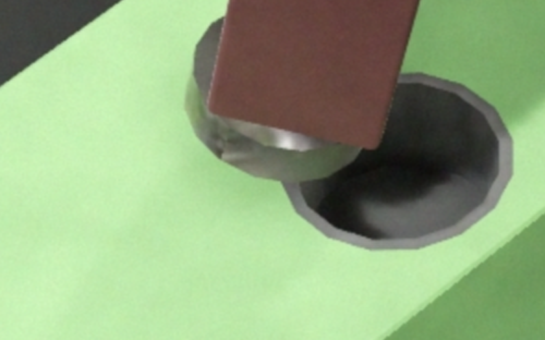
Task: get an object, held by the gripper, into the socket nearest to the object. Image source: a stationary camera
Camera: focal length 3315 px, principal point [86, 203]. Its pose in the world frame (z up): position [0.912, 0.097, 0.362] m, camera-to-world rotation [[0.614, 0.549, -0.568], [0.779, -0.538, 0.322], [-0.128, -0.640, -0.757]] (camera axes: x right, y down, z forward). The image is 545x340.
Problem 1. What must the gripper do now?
Tilt the object's top 16 deg left and 2 deg away from the camera, pivoting on its lower end. Shift the object 14.2 mm right and 1.4 mm toward the camera. Then slide it straight in.
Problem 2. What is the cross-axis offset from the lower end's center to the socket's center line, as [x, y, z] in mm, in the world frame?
[9.5, 10.6, 0.0]
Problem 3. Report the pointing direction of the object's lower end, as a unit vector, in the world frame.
[-0.19, -0.20, -0.96]
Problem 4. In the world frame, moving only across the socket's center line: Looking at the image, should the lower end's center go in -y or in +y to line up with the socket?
+y
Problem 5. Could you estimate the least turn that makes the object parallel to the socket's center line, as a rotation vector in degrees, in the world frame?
[12, -11, 0]
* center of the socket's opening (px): [396, 159]
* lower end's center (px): [277, 107]
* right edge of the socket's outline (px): [500, 148]
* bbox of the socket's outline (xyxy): [293, 83, 499, 239]
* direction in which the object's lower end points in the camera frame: [-0.15, 0.62, 0.77]
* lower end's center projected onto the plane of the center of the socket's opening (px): [284, 163]
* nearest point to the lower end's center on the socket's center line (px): [391, 103]
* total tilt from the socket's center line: 16 deg
